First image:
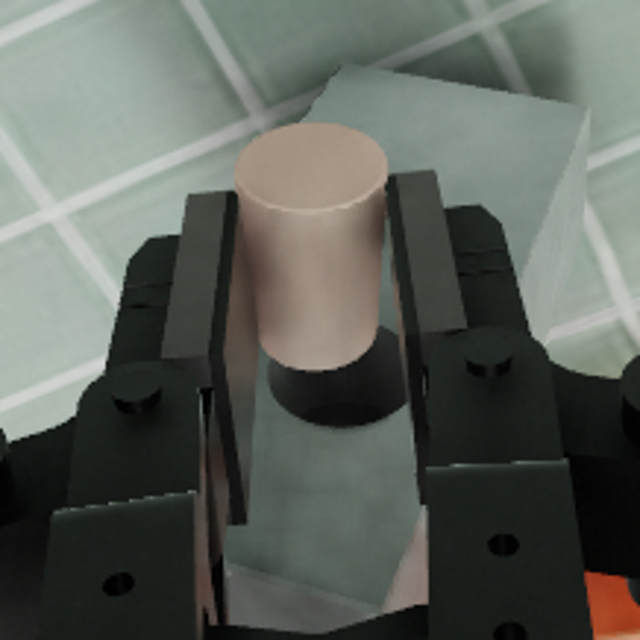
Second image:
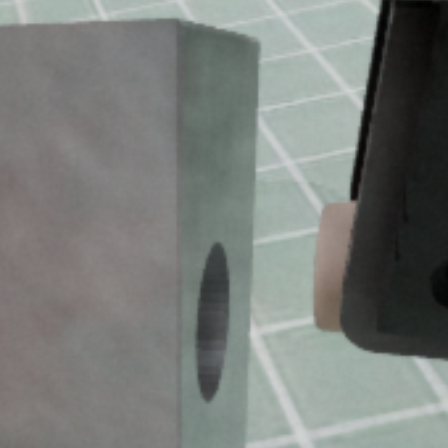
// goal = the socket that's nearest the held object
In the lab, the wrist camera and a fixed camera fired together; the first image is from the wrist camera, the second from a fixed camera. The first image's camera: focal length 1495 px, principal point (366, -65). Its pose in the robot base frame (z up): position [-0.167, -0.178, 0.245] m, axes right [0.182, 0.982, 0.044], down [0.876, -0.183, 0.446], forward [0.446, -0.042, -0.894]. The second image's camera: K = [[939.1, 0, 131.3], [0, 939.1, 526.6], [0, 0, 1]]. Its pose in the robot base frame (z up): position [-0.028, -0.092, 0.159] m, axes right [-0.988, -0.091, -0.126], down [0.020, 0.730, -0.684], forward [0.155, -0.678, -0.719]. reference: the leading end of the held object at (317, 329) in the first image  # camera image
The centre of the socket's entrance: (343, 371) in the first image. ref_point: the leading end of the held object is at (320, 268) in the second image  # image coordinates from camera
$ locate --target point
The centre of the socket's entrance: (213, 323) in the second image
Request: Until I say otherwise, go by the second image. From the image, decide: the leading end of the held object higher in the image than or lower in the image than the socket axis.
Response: higher
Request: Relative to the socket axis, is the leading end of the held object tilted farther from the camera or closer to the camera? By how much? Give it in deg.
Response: 0°
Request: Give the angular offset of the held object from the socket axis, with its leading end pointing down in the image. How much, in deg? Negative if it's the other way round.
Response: 1
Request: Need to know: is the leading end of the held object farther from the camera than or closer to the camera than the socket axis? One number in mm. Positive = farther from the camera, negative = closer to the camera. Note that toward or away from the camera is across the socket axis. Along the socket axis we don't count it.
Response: -1
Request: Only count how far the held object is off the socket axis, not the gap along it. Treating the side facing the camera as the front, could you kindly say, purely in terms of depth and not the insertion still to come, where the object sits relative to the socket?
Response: In front of it
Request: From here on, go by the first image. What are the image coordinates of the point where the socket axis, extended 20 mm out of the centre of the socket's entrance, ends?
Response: (340, 258)
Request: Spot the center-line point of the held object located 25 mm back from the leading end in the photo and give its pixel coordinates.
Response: (311, 177)
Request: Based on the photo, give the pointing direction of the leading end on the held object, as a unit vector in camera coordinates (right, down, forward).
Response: [0.01, 0.89, 0.46]
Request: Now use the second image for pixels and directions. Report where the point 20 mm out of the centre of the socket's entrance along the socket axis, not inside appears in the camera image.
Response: (362, 330)
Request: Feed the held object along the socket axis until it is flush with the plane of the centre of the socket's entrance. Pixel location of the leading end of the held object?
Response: (215, 264)
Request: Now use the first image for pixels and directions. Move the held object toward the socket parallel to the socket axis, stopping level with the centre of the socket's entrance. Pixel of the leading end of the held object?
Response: (319, 408)
